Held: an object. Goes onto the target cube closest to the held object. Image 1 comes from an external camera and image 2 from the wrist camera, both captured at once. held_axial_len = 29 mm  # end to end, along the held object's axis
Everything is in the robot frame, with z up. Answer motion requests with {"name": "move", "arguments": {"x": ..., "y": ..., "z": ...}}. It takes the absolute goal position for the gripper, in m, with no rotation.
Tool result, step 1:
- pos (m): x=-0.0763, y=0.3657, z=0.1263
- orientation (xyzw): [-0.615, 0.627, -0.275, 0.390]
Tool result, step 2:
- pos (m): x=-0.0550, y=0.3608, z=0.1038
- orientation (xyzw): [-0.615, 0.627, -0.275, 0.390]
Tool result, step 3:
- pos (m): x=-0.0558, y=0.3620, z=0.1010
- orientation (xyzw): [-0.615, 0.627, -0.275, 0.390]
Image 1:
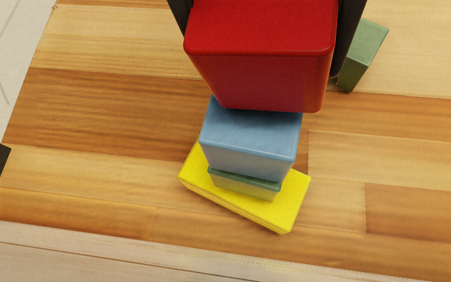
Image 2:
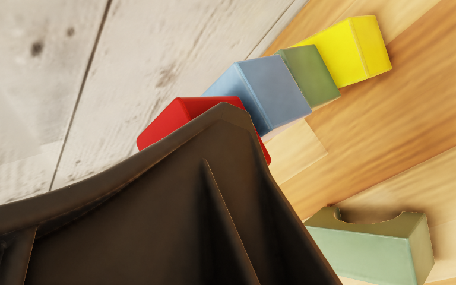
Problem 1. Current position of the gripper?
x=-0.0558, y=0.3620, z=0.1010

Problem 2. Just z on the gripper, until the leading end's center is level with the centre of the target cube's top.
{"name": "move", "arguments": {"x": -0.0558, "y": 0.3620, "z": 0.0951}}

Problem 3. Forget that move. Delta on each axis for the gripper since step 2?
x=-0.0008, y=0.0012, z=-0.0028
